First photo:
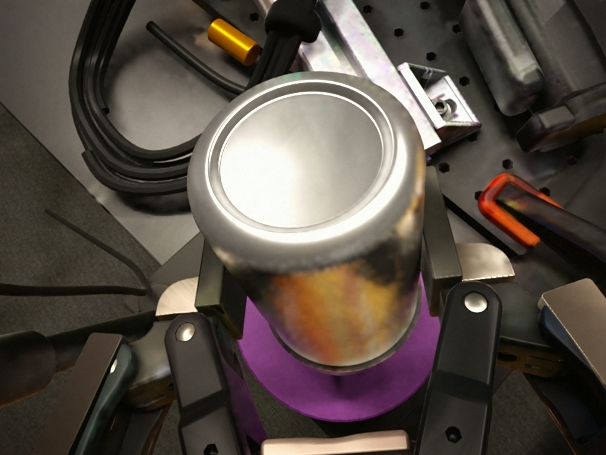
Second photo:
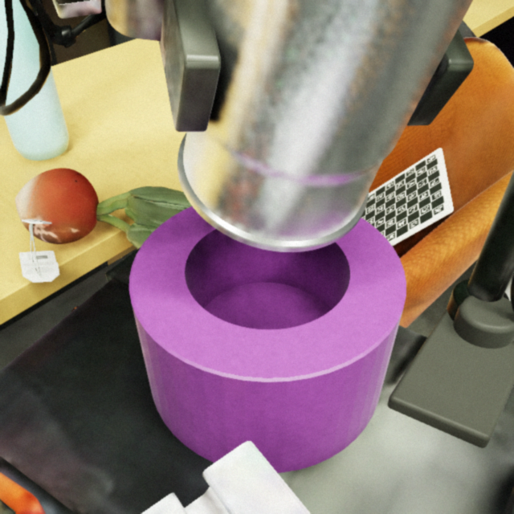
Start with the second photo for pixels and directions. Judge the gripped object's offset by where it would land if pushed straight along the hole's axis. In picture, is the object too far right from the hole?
Yes

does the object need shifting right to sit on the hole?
no

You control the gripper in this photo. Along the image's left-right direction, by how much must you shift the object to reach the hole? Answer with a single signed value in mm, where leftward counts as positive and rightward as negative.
+2 mm

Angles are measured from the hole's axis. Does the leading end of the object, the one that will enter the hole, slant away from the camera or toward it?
away

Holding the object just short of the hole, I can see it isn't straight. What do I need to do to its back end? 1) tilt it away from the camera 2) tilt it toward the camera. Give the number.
1

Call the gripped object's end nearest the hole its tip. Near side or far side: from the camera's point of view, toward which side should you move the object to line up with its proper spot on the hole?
Far side

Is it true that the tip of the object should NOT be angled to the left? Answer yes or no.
yes

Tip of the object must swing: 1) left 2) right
2
